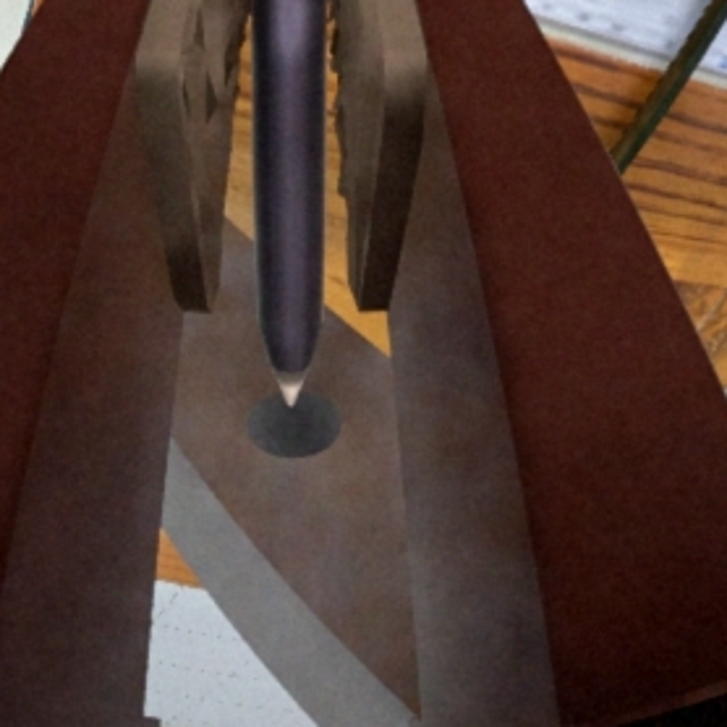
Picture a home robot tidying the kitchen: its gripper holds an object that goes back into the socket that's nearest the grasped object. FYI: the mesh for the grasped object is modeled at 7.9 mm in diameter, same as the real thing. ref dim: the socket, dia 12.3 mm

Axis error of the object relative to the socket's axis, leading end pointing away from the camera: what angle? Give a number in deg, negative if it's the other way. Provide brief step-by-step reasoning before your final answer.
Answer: If it were straight, the object would be seen about 42° from end-on
It's seen about 42° from end-on
Its tail end leans 42 - 42 = 0°
Answer: 0
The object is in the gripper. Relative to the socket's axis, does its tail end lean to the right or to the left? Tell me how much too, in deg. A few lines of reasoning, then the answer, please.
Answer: Leading end at (290, 403)
50 mm back along its center line: (289, 61)
If it were straight, that would be at (282, 63)
The difference has a component of 7.1 px to the right
At about 9.91 px/mm, that's 7.1 / 9.91 = 0.7 mm
Its tail end leans asin(0.7 / 50) = 1° that way, so its leading end points to the left
Answer: 1 degree right
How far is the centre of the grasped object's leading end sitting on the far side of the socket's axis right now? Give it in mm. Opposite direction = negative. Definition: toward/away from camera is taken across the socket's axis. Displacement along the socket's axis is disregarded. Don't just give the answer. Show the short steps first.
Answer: Leading end at (290, 403), socket at (293, 423)
Gap along the axis ≈ 0.9 mm
Pushed straight in, it lands at (290, 408)
Its miss has a component of 15.1 px further from the camera
Scale that way ≈ 5.34 px/mm
Offset = 15.1 / 5.34 = 2.8 mm
Answer: 2.8
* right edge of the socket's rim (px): (342, 421)
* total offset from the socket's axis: 2.8 mm
